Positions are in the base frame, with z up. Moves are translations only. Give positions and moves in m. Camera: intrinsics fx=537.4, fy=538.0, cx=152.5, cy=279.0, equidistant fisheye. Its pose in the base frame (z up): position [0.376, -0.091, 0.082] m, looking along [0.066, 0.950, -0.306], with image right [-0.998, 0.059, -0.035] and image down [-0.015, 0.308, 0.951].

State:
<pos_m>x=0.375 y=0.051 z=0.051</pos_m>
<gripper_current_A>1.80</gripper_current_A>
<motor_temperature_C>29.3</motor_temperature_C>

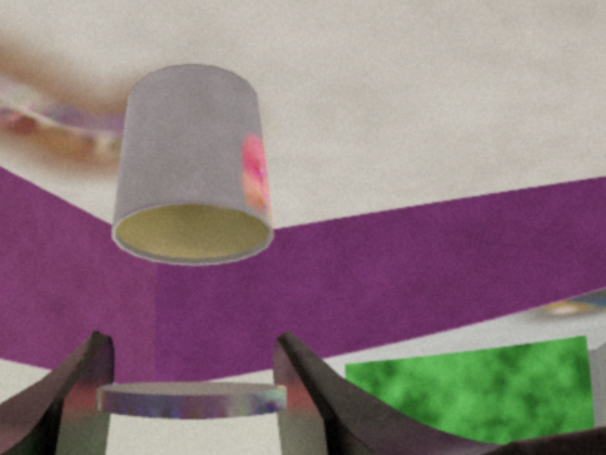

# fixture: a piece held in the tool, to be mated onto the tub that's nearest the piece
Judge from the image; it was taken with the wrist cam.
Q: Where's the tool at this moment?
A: x=0.375 y=0.051 z=0.051

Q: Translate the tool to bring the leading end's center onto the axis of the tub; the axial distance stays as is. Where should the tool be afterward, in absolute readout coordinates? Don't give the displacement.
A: x=0.375 y=0.051 z=0.051
